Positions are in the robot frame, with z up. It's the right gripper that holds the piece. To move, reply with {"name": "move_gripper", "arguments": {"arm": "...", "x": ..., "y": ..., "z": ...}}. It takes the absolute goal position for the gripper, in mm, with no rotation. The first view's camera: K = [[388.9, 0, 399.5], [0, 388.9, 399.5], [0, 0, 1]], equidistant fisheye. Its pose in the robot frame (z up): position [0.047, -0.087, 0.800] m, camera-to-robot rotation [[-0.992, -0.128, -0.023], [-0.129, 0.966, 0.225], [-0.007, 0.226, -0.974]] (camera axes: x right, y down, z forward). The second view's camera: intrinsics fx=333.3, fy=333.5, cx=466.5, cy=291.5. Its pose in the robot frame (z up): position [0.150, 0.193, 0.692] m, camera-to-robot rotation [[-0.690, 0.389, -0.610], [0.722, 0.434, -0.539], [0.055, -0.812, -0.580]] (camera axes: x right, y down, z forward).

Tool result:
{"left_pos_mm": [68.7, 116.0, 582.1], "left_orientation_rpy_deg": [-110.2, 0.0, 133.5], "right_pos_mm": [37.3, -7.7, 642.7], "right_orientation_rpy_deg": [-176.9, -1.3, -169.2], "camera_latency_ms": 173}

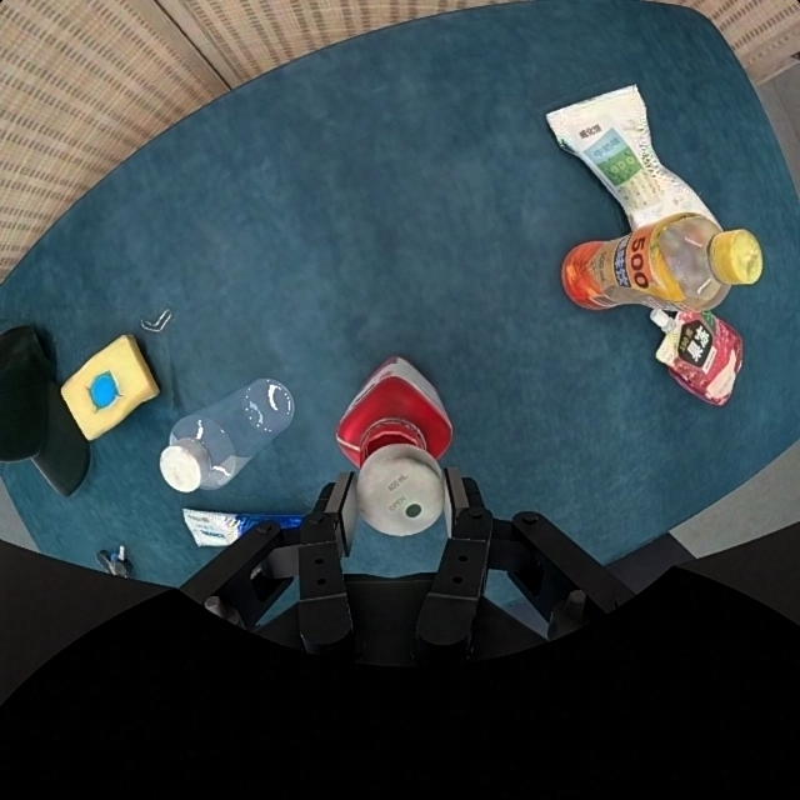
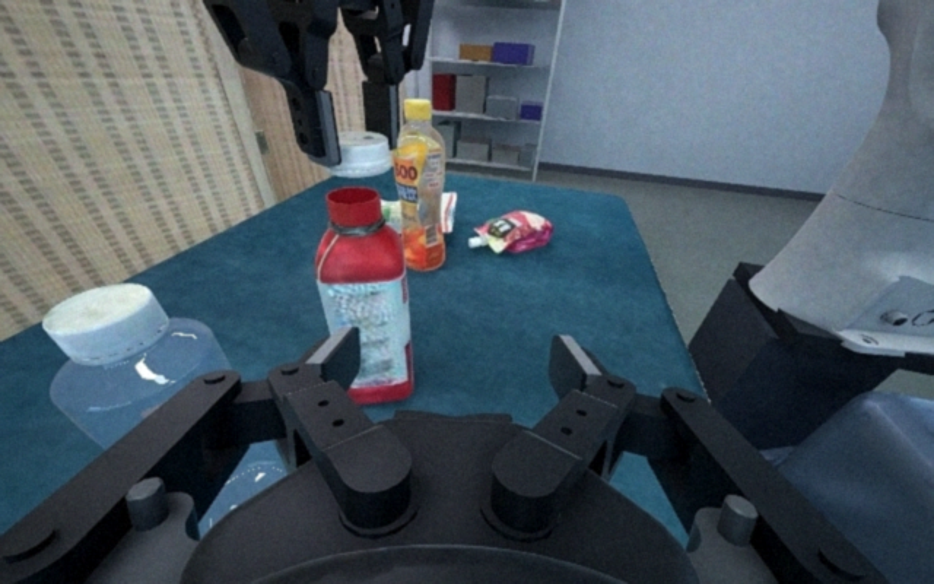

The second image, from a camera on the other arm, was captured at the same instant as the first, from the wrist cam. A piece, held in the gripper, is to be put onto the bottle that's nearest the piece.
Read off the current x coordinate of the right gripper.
37.3 mm
